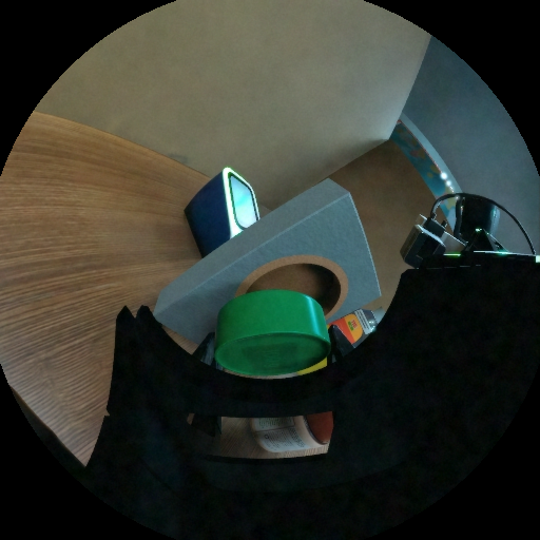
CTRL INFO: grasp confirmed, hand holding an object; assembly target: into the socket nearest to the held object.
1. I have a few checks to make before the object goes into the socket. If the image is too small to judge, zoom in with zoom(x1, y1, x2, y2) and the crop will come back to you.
zoom(130, 170, 360, 400)
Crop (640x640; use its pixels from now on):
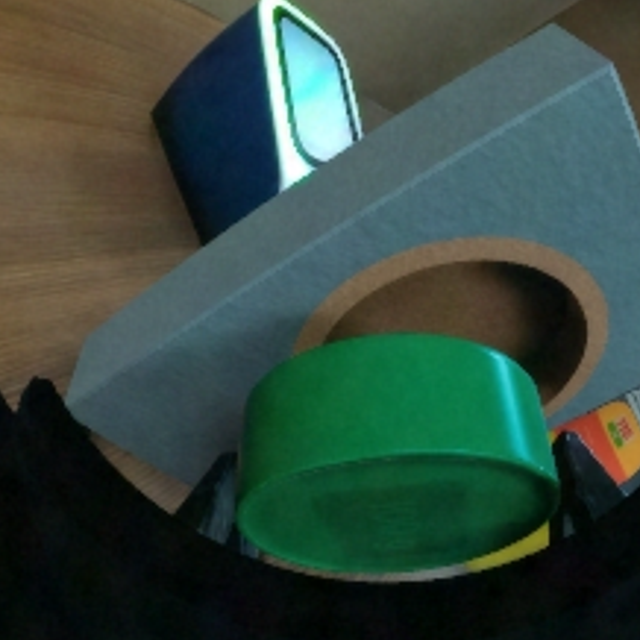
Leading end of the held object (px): (391, 430)
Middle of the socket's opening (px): (456, 370)
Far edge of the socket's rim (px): (464, 443)
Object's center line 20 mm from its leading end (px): (397, 511)
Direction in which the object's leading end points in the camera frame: [-0.06, -0.68, 0.73]
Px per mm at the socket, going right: 4.1
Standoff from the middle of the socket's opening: 14.6 mm
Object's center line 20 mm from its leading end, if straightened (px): (403, 509)
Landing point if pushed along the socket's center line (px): (384, 381)
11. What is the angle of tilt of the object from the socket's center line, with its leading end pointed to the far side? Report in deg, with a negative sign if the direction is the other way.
-2.5
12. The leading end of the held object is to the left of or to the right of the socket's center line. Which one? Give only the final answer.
Left
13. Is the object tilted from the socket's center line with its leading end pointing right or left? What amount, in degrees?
Right, 3.6°
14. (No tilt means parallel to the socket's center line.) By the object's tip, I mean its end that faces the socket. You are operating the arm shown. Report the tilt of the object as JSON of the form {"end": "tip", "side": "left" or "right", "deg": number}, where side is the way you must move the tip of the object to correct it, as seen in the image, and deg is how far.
{"end": "tip", "side": "left", "deg": 3.6}
